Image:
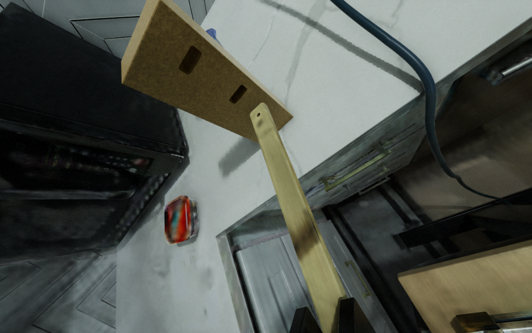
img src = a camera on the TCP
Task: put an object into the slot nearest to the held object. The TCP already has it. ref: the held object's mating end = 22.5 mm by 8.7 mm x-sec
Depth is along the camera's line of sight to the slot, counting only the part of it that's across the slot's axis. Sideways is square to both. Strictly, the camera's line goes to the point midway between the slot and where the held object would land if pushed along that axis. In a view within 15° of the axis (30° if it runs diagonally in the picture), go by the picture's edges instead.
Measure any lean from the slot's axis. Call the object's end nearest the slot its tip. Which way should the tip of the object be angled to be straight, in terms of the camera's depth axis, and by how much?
Toward the camera, 6°

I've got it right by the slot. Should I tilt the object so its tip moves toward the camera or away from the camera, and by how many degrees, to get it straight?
Tip toward the camera, 6°

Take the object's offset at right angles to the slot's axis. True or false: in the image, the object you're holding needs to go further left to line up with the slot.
True

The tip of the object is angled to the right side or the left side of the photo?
It is angled to the right side.

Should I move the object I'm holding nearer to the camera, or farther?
I should move it nearer.

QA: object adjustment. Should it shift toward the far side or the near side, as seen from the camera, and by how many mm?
Near side, 8 mm
